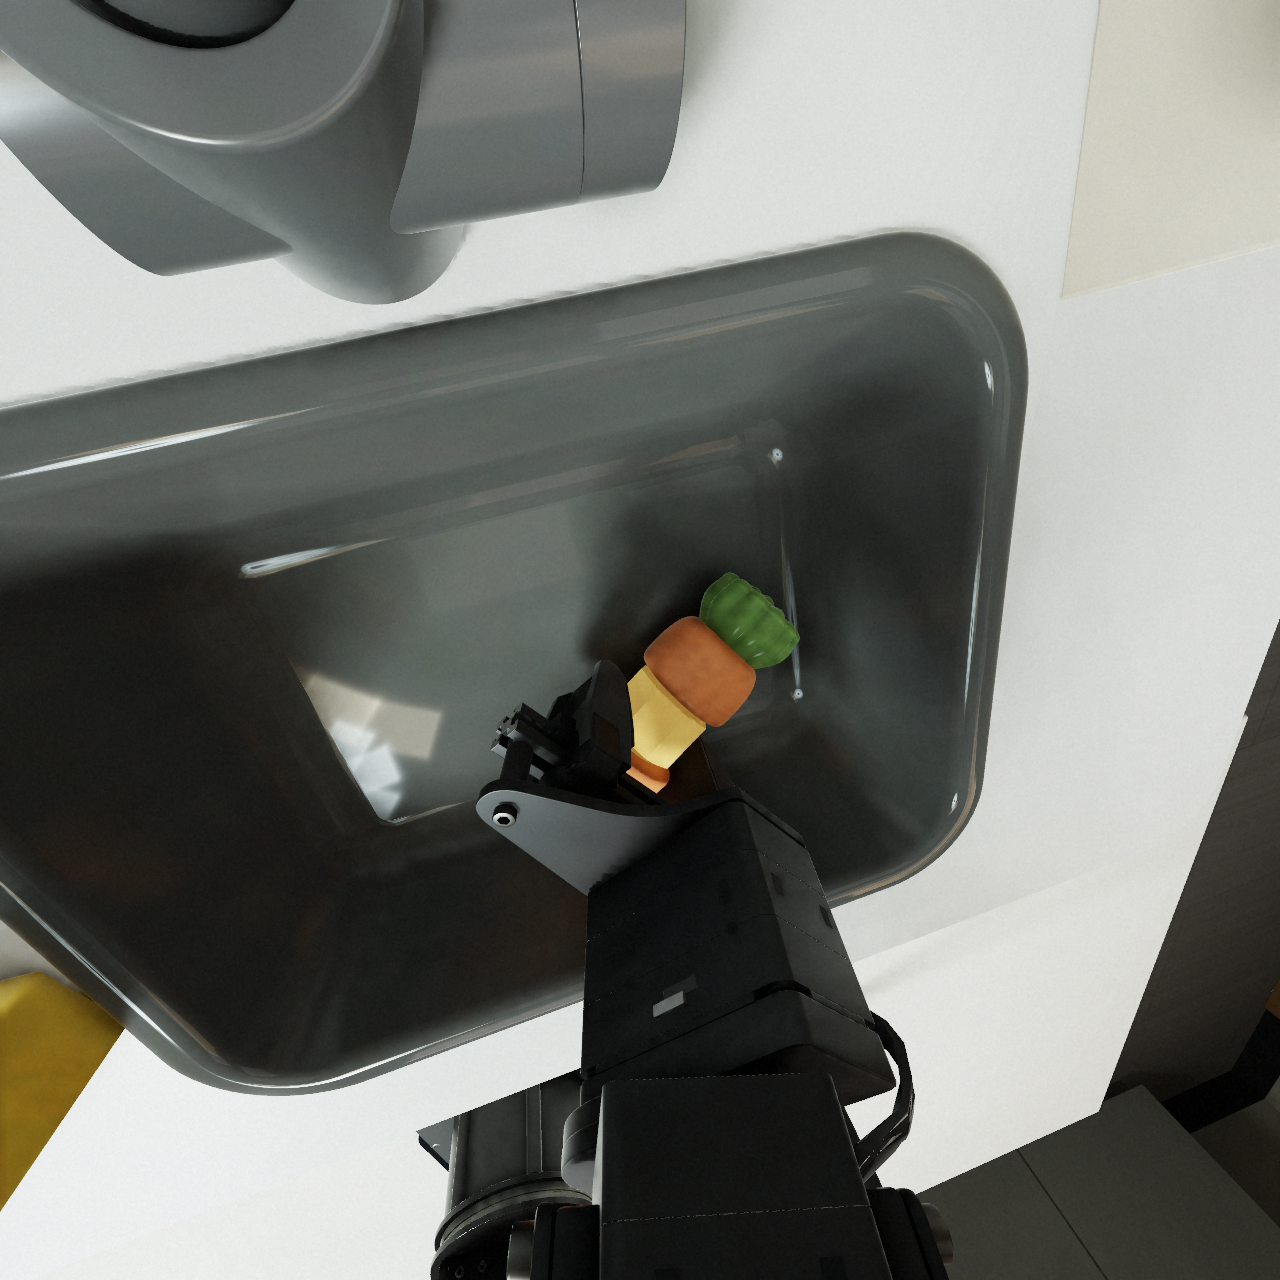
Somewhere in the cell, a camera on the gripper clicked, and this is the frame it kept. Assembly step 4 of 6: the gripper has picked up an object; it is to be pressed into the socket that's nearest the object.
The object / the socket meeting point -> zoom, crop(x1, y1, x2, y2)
crop(580, 650, 720, 790)
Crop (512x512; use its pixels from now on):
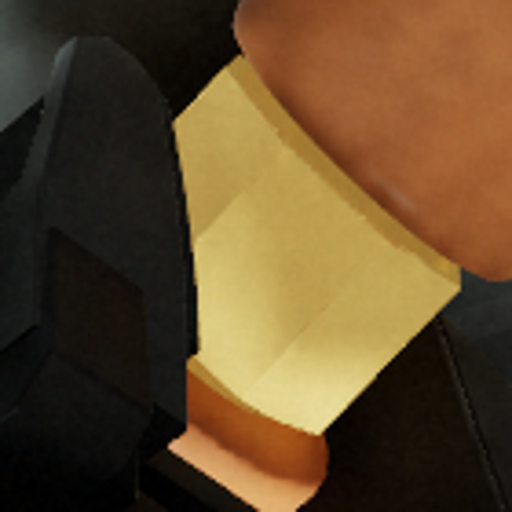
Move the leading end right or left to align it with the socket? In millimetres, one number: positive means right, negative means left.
+0.3
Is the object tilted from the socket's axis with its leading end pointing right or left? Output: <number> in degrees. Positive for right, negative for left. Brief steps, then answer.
Leading end at (346, 165)
10 mm back along its center line: (273, 243)
If it were straight, that would be at (273, 242)
The difference has a component of 1.0 px right
At about 10.84 px/mm, that's 1.0 / 10.84 = 0.1 mm
Its back end leans asin(0.1 / 10) = 1° that way, so its leading end points left
=> -1
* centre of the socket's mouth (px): (363, 152)
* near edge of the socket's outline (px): (344, 172)
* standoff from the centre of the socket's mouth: 1.7 mm
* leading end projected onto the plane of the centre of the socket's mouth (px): (358, 152)
